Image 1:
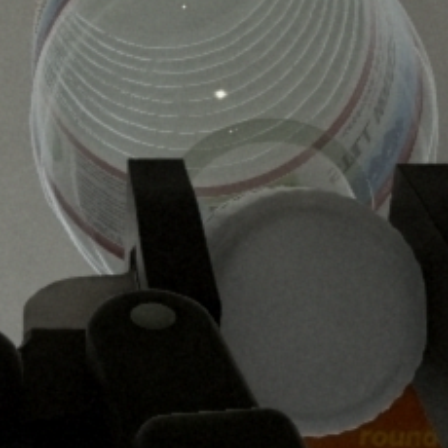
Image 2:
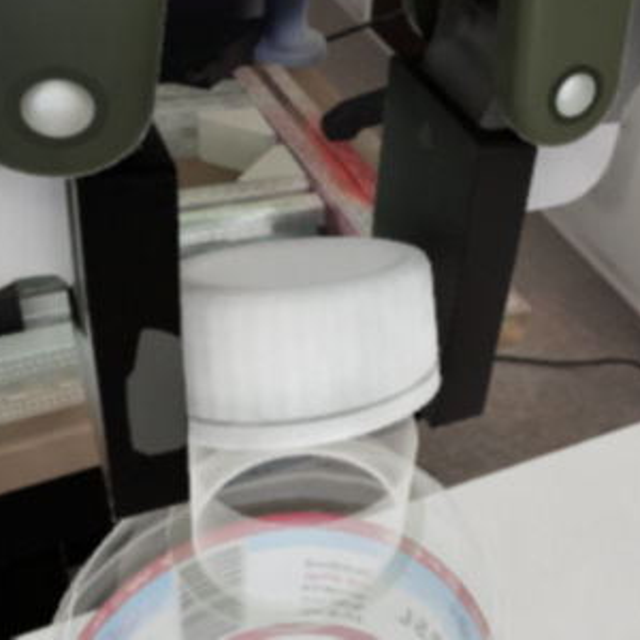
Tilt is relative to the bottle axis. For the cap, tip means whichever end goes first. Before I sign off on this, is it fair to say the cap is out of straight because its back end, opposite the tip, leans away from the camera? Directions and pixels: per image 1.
No

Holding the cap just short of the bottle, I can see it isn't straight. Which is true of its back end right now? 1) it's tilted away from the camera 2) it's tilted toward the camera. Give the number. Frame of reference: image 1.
2

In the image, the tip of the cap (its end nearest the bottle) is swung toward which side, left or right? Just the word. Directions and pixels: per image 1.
left

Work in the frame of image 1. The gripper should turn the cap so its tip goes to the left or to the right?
So the tip goes to the right.
